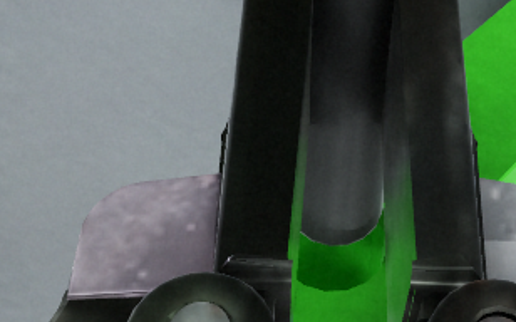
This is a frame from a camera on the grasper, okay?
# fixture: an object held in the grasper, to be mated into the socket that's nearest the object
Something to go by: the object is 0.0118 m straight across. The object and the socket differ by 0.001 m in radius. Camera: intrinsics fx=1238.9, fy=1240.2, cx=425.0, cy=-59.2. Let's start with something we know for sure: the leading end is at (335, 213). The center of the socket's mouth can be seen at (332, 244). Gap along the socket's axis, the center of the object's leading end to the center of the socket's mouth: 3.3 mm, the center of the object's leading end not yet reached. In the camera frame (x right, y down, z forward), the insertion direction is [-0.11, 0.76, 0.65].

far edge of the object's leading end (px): (338, 177)
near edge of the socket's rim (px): (327, 291)
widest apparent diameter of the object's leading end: 92 px
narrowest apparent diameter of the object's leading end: 73 px
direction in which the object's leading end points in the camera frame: [-0.09, 0.76, 0.64]
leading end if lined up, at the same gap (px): (333, 228)
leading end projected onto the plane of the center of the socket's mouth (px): (333, 229)
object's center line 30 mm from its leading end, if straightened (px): (350, 49)
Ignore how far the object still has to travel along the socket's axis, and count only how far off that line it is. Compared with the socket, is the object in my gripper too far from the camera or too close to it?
It's too far from the camera.
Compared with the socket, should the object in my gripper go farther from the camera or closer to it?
It should go closer to the camera.
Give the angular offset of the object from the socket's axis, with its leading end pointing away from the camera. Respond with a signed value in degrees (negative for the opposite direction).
-1
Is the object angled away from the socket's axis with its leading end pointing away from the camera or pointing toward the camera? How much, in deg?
toward, 1°
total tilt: 1°
